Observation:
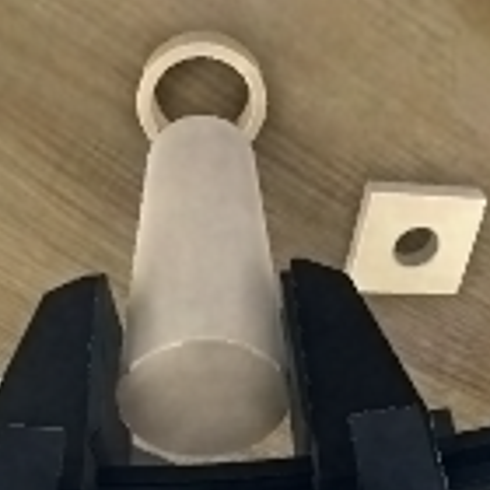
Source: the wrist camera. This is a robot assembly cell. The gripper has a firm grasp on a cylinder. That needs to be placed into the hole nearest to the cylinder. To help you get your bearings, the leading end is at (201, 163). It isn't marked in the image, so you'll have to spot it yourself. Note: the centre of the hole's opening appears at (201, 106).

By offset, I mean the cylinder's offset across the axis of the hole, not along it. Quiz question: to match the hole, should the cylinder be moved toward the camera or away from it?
Toward it
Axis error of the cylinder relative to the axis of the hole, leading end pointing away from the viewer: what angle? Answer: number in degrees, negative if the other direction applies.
0
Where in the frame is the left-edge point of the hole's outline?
(149, 105)
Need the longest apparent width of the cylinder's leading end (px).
106 px
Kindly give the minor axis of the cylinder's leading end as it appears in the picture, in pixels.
94 px
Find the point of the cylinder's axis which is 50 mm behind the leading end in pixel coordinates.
(203, 268)
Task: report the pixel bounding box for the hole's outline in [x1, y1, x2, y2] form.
[149, 56, 253, 153]
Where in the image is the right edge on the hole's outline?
(254, 106)
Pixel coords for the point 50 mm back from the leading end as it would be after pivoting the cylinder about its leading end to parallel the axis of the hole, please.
(199, 267)
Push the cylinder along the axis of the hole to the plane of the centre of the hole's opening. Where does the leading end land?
(201, 117)
